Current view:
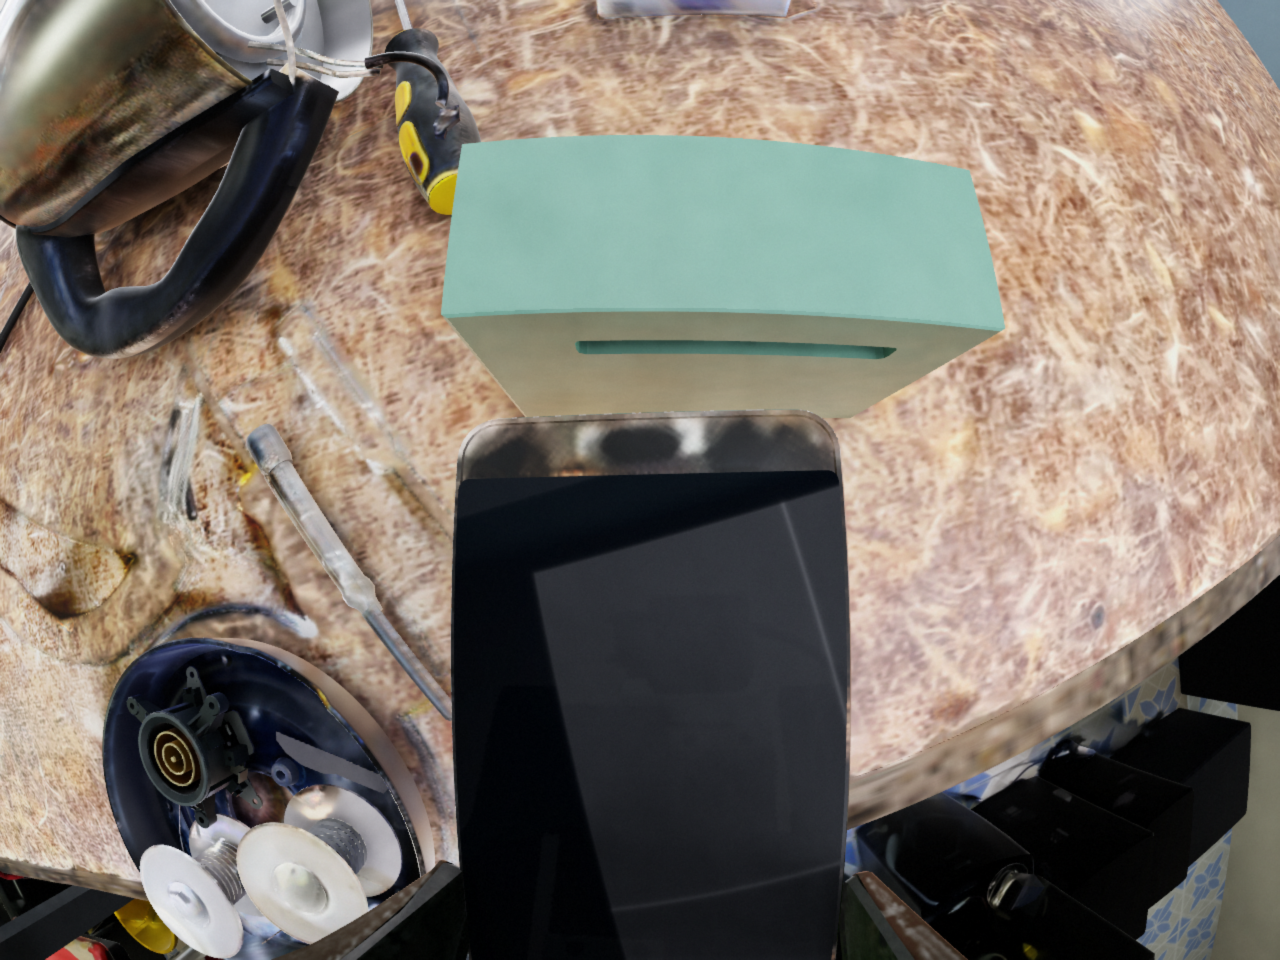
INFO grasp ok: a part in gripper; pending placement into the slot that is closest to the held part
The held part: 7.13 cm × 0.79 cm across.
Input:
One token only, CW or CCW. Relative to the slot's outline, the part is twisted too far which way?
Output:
CCW
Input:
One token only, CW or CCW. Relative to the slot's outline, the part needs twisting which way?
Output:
CW
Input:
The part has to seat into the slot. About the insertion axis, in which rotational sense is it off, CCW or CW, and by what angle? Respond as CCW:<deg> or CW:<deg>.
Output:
CCW:6
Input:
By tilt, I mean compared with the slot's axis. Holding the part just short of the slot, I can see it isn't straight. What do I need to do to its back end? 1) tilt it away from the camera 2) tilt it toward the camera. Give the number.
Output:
1
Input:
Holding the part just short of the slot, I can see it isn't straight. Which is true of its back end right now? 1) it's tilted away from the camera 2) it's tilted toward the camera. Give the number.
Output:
2
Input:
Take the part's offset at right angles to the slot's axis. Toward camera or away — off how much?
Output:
17 mm toward the camera.
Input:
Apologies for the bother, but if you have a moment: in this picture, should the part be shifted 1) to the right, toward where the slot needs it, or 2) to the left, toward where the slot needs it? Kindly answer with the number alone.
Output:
1
